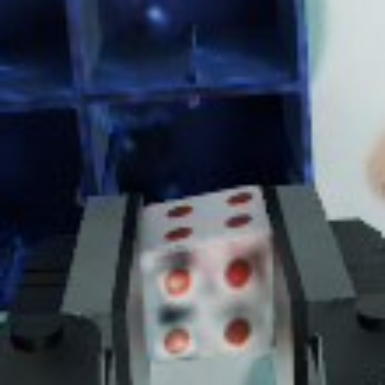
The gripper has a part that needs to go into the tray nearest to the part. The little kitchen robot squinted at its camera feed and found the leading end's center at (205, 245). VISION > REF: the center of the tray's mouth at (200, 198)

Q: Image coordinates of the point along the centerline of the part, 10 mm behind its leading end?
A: (207, 278)

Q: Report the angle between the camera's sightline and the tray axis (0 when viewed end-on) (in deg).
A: 21

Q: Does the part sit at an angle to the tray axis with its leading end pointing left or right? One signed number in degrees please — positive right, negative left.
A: 0

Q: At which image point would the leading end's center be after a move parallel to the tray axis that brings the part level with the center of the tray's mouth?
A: (203, 212)

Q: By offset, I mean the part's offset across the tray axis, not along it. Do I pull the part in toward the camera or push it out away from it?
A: Pull it in toward the camera, 2.2 mm.

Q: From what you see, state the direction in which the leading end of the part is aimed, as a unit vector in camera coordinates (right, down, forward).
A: [-0.02, -0.32, 0.95]
